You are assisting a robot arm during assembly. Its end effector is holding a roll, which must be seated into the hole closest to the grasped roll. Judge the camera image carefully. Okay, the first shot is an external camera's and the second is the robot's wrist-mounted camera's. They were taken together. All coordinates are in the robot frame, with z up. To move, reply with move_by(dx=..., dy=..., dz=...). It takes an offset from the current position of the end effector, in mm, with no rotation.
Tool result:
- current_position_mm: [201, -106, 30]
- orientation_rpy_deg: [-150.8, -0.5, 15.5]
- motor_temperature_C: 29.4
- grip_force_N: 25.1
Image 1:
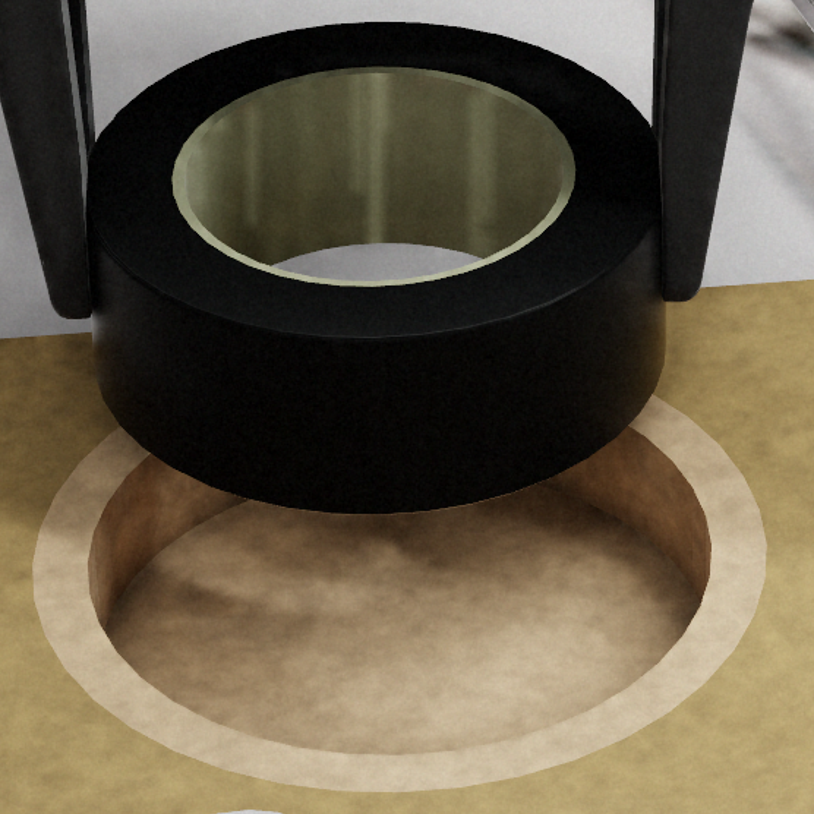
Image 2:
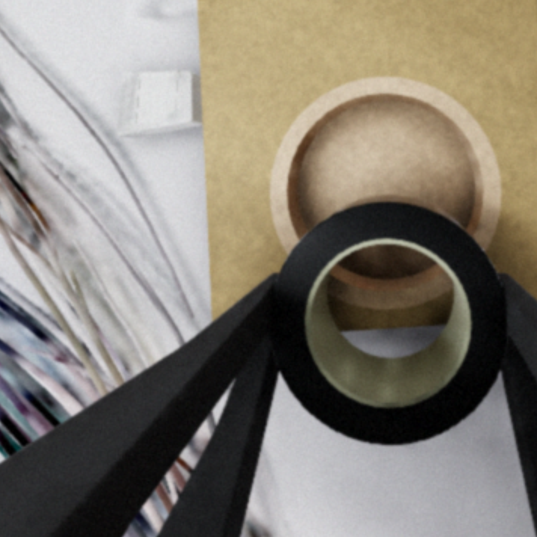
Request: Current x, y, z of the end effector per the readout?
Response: [201, -106, 30]
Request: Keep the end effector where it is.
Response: move_by(dx=0, dy=0, dz=0)
